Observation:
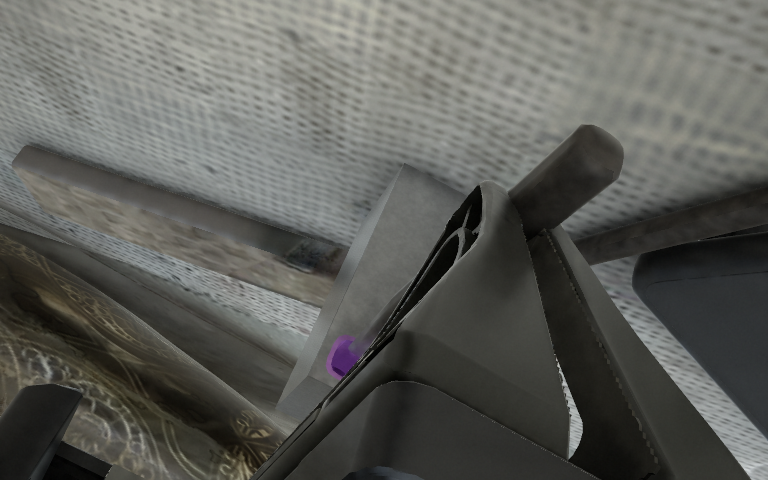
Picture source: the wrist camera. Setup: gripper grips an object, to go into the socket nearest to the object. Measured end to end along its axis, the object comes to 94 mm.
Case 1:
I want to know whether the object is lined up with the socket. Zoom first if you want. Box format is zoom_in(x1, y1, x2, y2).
zoom_in(310, 310, 410, 410)
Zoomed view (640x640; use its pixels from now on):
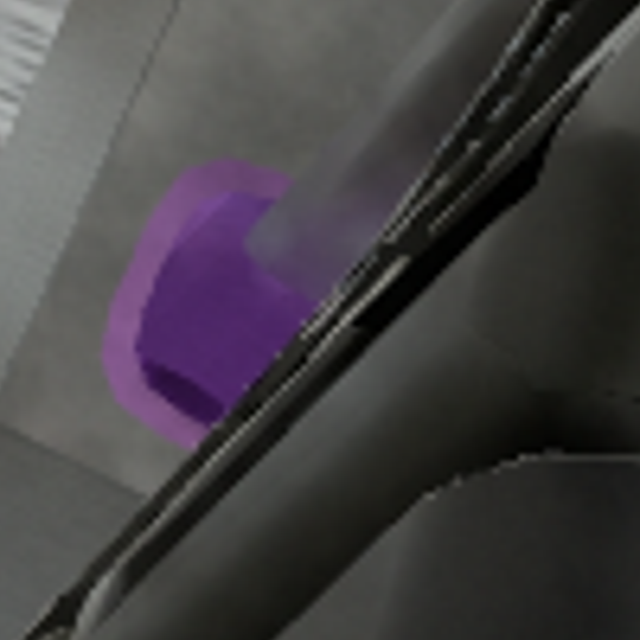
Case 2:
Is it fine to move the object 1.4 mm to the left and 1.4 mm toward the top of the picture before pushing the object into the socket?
No. That move goes the wrong way. Tilt the object's rear end 8° to the left and 7° toward the bottom of the picture, pivoting on its leading end. Shift the object 1.4 mm to the left and 1.4 mm toward the bottom of the picture. Then push it straight in.
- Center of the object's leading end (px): x=320, y=276
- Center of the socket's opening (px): x=269, y=325
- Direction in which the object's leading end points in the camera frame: [-0.43, 0.46, 0.78]
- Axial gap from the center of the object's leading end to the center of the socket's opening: 2.6 mm
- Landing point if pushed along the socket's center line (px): x=302, y=292
